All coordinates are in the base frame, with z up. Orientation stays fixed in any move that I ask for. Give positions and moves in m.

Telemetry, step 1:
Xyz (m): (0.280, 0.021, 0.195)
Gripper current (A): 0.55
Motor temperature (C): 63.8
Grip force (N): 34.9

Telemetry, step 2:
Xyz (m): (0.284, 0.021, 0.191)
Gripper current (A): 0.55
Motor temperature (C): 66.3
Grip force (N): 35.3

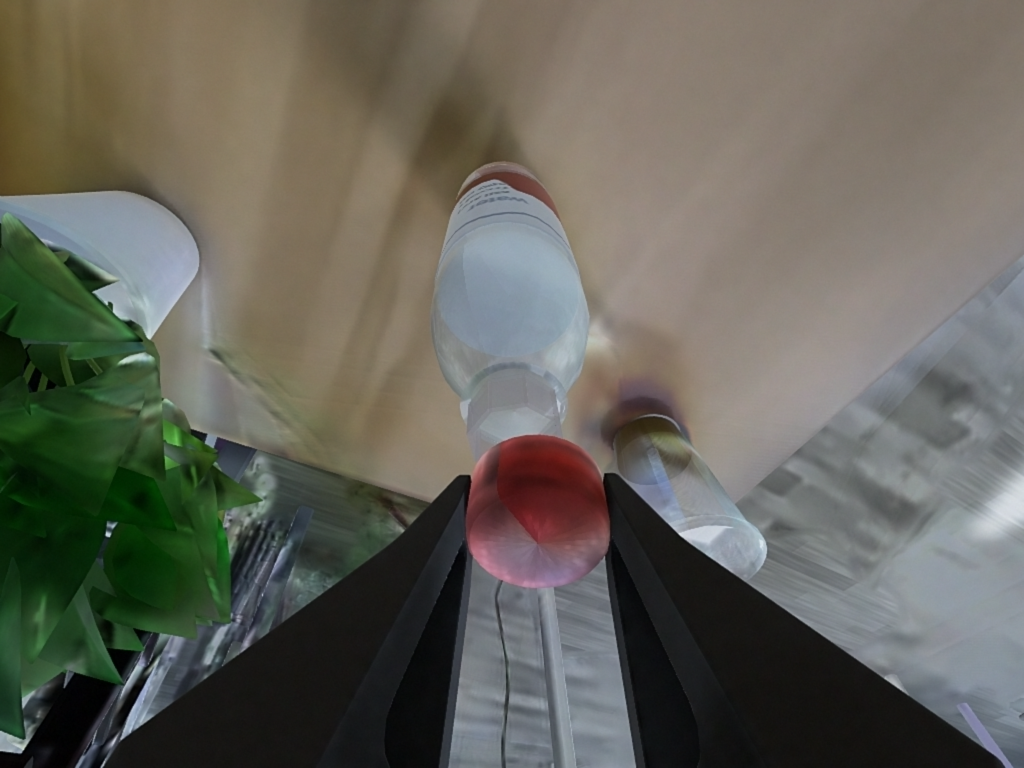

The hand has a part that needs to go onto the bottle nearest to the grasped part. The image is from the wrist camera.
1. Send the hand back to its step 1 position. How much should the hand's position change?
(-0.004, 0.000, 0.004)
